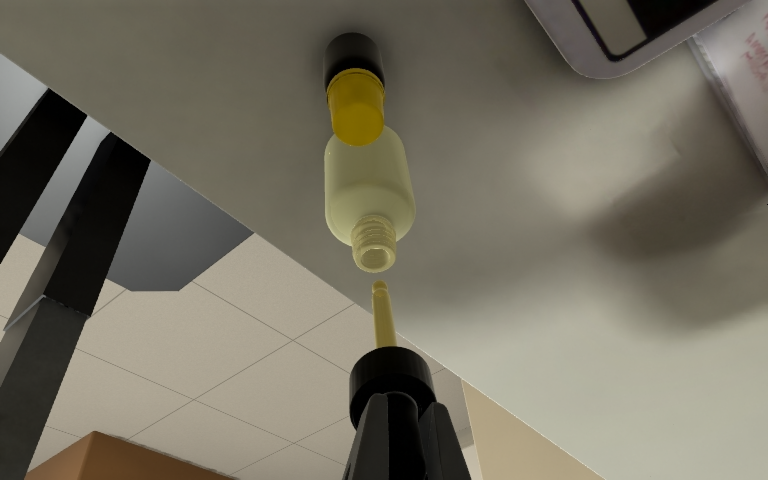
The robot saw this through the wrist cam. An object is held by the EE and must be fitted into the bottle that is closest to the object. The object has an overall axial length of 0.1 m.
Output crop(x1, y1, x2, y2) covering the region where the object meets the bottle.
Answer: crop(290, 220, 450, 380)
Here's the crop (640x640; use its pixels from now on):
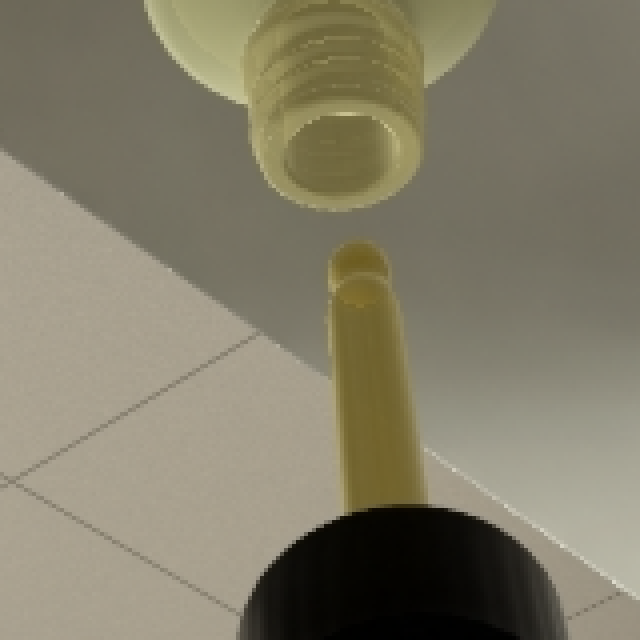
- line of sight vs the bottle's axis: 46 deg
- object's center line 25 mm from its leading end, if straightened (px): (379, 471)
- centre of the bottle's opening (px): (341, 156)
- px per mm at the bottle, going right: 9.9
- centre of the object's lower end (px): (357, 259)
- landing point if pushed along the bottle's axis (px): (347, 157)
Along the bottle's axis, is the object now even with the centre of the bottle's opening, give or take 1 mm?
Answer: no
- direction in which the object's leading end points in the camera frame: [-0.06, -0.36, 0.93]
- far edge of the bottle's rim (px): (345, 194)
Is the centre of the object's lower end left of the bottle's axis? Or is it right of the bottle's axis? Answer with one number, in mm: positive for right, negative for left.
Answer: 0.5
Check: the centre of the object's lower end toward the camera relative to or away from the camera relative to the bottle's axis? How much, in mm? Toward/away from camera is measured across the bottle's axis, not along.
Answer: 0.3 mm away
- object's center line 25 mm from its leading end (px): (372, 387)
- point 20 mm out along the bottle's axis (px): (357, 307)
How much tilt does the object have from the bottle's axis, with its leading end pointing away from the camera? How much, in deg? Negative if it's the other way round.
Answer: 22
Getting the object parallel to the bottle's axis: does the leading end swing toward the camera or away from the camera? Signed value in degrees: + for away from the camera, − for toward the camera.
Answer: -22
